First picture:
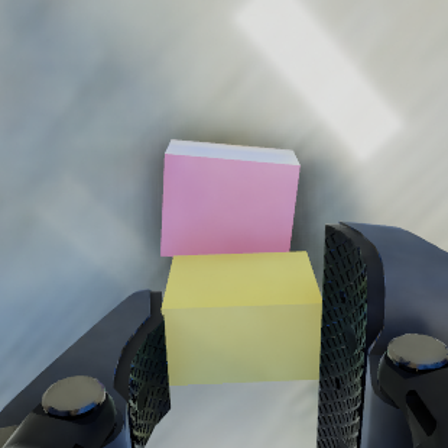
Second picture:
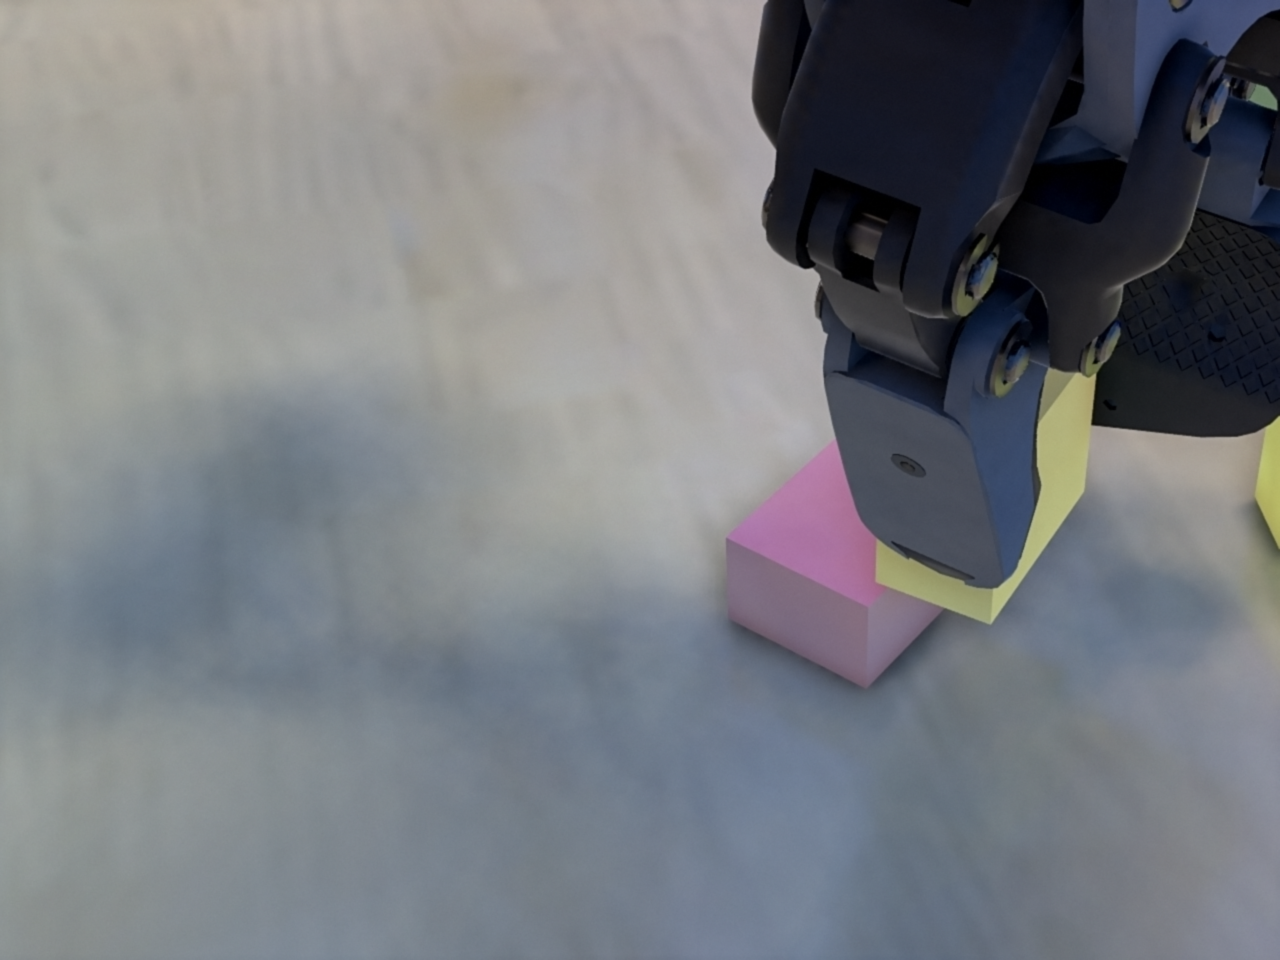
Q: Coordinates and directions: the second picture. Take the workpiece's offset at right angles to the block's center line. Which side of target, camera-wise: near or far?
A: Near.

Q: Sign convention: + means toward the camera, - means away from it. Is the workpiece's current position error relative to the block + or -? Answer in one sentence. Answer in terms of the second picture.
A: The error is +.

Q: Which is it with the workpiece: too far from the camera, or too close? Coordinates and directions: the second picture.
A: Too close to the camera, 5.5 mm.

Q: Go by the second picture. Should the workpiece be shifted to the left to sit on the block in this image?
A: Yes

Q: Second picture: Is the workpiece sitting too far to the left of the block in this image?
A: No

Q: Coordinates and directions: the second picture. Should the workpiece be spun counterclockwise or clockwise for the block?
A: Clockwise
